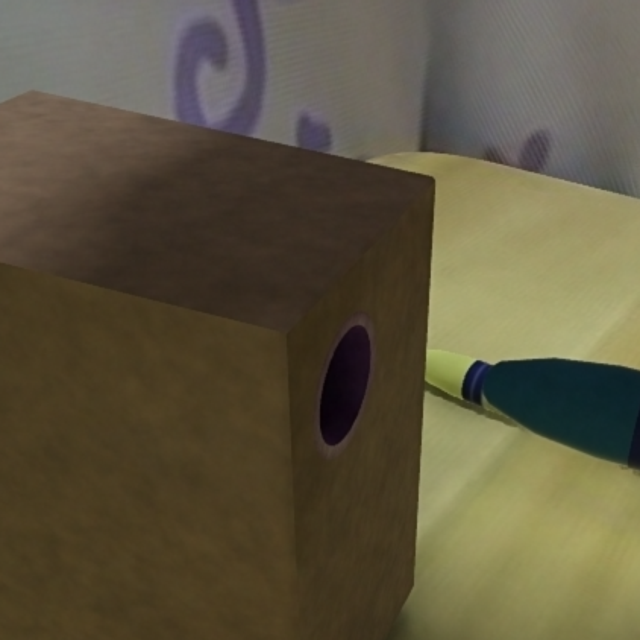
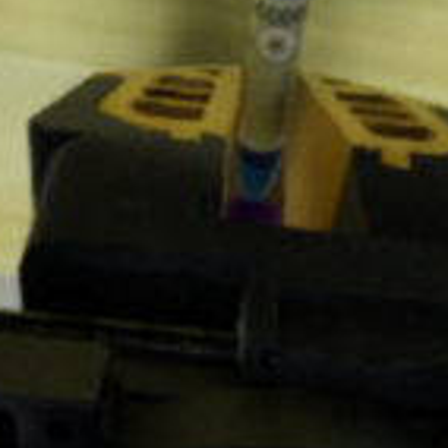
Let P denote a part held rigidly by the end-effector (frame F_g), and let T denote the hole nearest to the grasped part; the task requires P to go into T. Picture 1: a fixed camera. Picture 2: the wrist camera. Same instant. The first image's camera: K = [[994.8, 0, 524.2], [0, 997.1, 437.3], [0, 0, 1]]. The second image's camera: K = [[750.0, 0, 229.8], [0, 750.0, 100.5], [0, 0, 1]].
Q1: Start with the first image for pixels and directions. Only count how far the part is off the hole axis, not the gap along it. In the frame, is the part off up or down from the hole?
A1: up

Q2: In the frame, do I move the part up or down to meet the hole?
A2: down

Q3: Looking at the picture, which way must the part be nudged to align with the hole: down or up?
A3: Down

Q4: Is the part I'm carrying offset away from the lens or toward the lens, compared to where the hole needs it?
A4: It's offset toward the lens.

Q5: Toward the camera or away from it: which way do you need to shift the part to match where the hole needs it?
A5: Away

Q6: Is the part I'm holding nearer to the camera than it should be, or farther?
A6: It's nearer than it should be.
